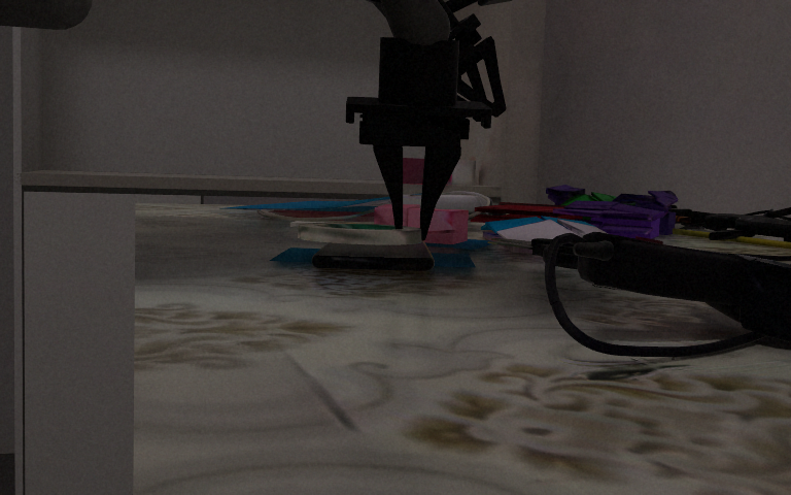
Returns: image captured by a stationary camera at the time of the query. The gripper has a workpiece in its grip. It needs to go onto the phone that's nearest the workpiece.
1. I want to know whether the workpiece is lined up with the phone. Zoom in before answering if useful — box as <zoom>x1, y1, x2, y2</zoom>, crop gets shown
<zoom>170, 70, 480, 380</zoom>
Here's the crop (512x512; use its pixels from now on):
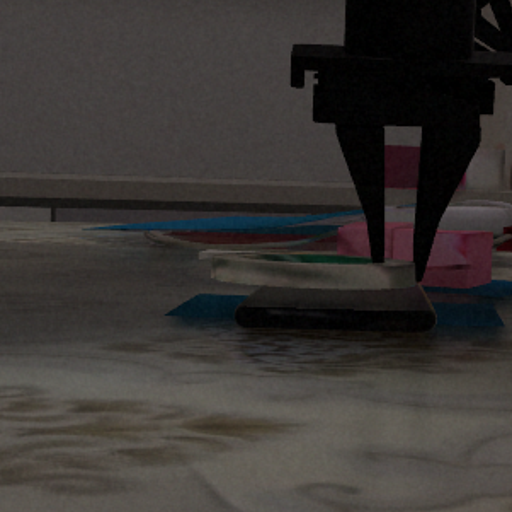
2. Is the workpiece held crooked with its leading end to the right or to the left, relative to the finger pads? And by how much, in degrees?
0 degrees
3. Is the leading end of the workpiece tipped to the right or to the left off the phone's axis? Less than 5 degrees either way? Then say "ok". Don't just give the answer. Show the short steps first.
Leading end at (313, 280)
10 mm back along its center line: (314, 258)
If it were straight, that would be at (314, 258)
The difference has a component of 0.1 px to the right
At about 2.2 px/mm, that's 0.1 / 2.2 = 0.0 mm
Its top leans asin(0.0 / 10) = 0° that way
=> ok
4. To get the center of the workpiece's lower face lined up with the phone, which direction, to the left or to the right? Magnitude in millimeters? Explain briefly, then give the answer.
Leading end at (313, 280), phone at (339, 290)
Gap along the axis ≈ 6.2 mm
Pushed straight on, it lands at (313, 294)
Its miss has a component of 26.2 px to the left
Scale that way ≈ 2.16 px/mm
Offset = 26.2 / 2.16 = 12.1 mm
=> Right, 12.1 mm
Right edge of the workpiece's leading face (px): (415, 284)
